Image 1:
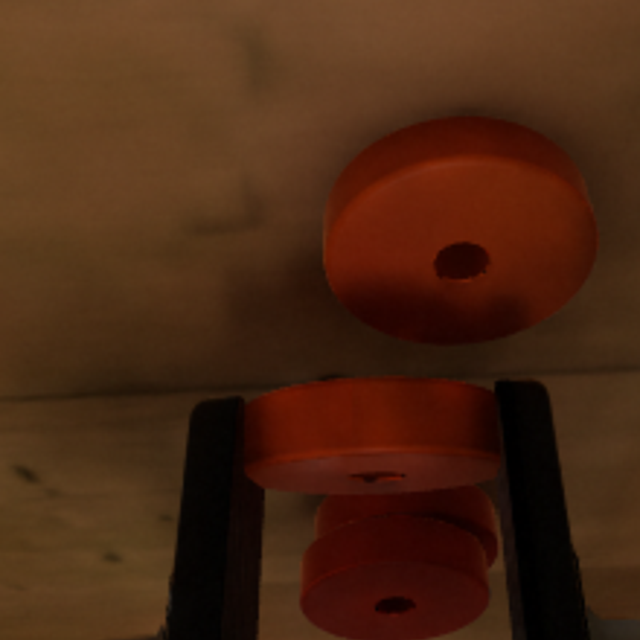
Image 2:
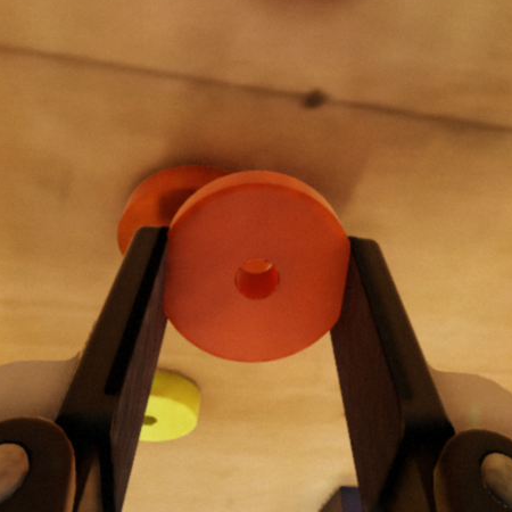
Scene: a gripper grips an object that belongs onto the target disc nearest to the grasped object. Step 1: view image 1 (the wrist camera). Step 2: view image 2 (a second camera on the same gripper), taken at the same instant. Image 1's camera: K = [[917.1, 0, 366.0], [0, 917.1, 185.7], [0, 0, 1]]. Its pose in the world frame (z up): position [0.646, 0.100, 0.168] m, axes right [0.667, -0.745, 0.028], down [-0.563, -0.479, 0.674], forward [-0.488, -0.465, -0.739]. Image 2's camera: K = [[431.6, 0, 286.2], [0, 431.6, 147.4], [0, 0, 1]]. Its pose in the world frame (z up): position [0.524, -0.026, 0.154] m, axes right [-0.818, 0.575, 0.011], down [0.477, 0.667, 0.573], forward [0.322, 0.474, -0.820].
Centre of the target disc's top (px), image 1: (461, 263)
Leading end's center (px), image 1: (373, 407)
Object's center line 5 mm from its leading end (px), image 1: (374, 444)
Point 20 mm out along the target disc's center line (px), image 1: (478, 384)
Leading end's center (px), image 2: (256, 255)
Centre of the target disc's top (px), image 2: (196, 249)
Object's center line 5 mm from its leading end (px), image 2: (256, 268)
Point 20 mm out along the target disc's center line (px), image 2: (180, 324)
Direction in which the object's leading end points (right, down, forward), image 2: [-0.09, -0.23, 0.97]
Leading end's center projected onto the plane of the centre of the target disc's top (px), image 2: (258, 212)
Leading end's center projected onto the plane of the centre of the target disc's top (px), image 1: (370, 335)

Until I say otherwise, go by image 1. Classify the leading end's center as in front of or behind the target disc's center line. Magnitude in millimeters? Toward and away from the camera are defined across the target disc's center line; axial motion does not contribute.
Behind, 14.0 mm

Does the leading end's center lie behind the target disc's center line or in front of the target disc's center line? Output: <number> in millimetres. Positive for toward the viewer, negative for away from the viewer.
-14.0

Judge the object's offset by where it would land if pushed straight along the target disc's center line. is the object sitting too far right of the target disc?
no

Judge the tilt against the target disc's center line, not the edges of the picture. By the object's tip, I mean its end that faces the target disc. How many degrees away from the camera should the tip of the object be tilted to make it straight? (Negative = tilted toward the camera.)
22°

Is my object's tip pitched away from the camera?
No.

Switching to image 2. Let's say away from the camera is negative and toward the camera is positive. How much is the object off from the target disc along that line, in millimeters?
+14.6 mm

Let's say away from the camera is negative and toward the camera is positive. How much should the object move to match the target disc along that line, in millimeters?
-14.6 mm

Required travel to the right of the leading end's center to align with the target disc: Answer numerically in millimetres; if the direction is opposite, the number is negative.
-13.2

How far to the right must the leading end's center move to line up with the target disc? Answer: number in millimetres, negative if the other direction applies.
-13.2
